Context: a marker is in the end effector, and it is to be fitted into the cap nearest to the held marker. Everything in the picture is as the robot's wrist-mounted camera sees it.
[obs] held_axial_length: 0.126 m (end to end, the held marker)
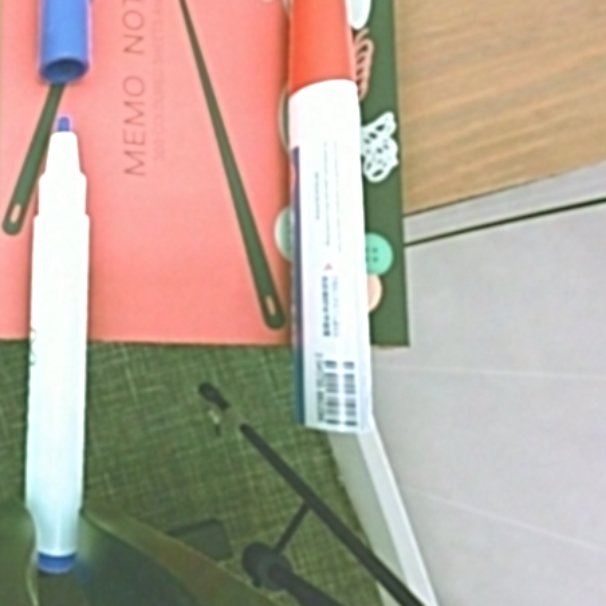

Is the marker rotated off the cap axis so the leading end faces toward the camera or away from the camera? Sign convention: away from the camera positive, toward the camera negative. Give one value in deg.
-4
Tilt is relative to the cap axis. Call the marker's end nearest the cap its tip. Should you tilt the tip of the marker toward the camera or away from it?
away
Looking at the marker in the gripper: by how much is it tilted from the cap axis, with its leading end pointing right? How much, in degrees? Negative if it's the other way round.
1
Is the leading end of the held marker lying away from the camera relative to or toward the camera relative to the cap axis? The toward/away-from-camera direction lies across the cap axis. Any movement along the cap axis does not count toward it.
toward
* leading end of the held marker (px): [64, 116]
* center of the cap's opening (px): [63, 70]
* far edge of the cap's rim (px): [63, 81]
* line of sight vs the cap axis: 60°
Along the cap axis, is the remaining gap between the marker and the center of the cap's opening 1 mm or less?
no
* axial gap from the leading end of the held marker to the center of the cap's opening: 15.7 mm
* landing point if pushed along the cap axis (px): [64, 64]
